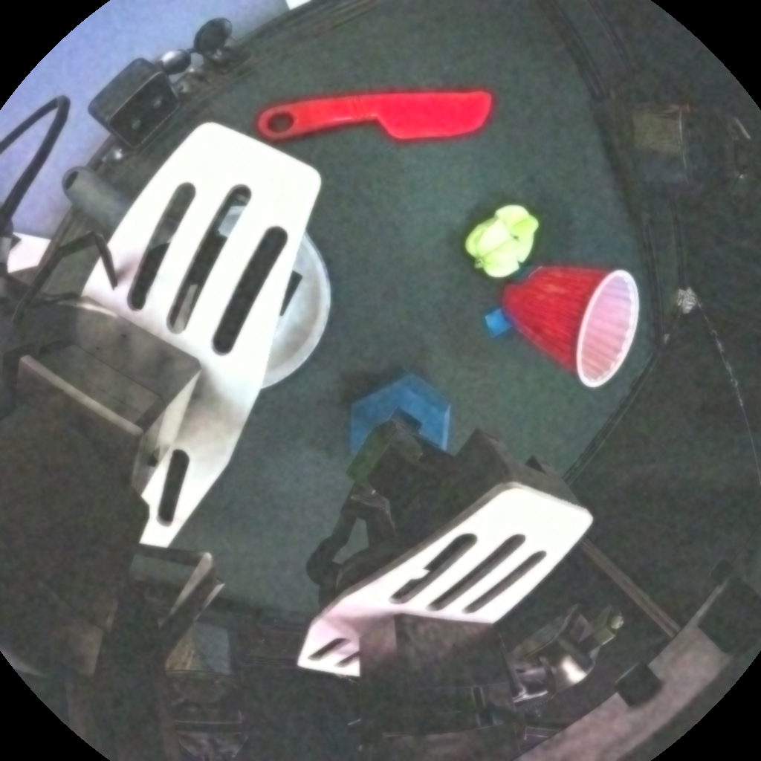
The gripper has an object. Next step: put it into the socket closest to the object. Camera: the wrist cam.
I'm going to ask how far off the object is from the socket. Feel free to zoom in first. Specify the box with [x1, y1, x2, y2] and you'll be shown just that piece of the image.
[310, 380, 430, 500]
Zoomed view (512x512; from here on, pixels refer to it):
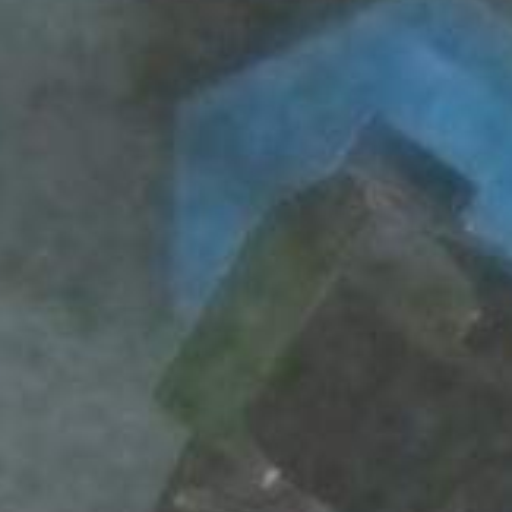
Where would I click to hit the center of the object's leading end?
(361, 277)
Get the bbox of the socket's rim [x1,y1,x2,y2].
[246, 106, 482, 363]
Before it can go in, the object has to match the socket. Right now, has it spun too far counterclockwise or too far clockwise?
counterclockwise
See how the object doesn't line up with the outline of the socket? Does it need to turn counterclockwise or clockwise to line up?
clockwise
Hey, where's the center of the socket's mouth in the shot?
(360, 239)
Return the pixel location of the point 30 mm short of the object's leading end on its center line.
(280, 337)
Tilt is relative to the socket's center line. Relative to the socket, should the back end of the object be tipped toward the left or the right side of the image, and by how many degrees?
Toward the right side, 7 degrees
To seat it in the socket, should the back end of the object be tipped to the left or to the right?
right
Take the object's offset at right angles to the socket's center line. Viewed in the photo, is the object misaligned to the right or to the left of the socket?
Right
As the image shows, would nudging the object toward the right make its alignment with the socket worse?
Yes
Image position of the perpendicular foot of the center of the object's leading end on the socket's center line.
(336, 266)
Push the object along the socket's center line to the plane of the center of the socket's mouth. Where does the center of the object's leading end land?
(385, 249)
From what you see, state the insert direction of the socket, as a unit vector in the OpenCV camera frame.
[0.31, -0.14, 0.94]
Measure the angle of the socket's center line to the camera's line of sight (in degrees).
24 degrees
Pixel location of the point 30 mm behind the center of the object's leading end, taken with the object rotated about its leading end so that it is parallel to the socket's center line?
(304, 347)
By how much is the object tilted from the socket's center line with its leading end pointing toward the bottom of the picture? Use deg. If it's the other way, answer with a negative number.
+2
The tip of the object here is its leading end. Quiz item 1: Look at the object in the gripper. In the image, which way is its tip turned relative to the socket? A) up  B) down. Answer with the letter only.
B
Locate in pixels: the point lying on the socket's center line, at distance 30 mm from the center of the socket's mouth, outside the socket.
(307, 299)
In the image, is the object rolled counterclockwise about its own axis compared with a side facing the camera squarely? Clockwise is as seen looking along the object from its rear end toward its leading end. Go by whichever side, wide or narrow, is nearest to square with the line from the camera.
Yes
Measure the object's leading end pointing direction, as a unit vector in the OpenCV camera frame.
[0.42, -0.10, 0.90]
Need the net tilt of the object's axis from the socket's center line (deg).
7 degrees
